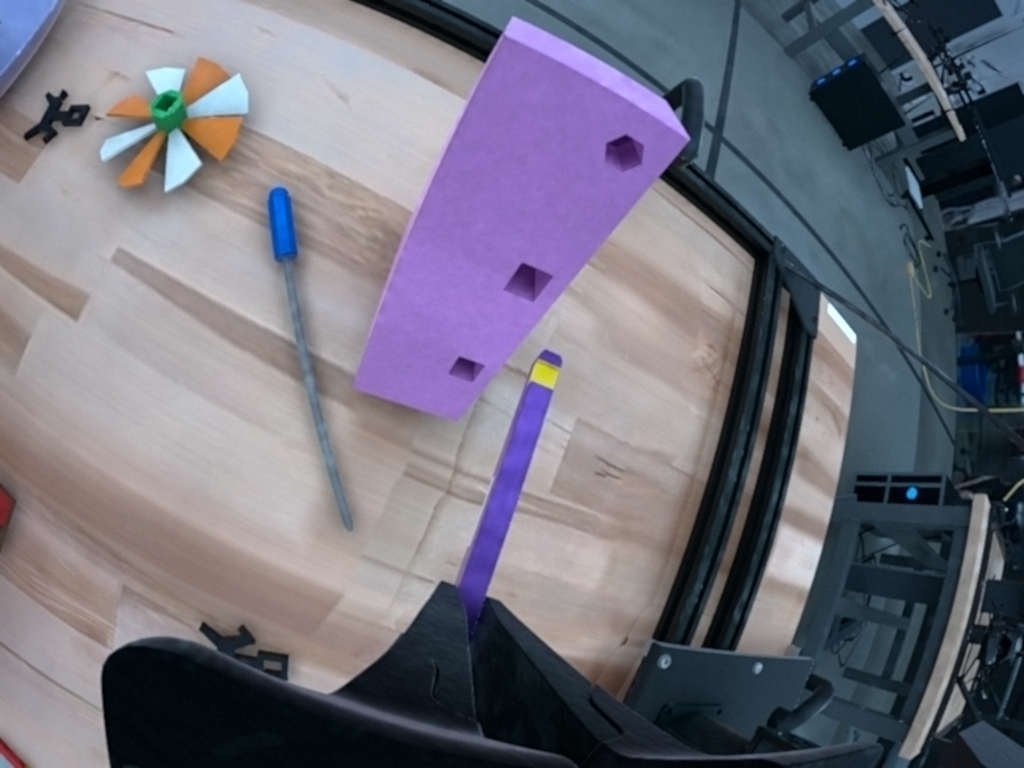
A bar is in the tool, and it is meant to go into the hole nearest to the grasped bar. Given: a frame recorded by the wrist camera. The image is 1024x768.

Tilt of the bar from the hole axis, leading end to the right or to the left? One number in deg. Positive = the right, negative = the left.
14.7

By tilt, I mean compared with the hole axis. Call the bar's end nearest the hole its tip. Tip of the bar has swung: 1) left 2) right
2

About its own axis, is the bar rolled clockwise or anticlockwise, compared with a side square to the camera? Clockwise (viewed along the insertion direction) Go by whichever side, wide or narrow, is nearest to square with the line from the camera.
clockwise

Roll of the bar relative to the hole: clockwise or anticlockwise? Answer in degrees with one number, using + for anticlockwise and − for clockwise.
9.2

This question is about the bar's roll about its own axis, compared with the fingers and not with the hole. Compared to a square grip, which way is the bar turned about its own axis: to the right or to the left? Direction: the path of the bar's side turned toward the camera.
left

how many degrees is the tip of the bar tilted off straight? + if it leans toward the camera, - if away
+8.8°

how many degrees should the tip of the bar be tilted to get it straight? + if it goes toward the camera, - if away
-8.8°
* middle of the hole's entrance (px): x=528, y=282
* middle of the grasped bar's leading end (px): x=549, y=357
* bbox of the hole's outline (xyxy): [502, 261, 554, 302]
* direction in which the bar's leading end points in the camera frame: [0.31, -0.85, 0.43]
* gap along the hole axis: 26.7 mm
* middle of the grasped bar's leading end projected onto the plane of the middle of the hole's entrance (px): x=549, y=286
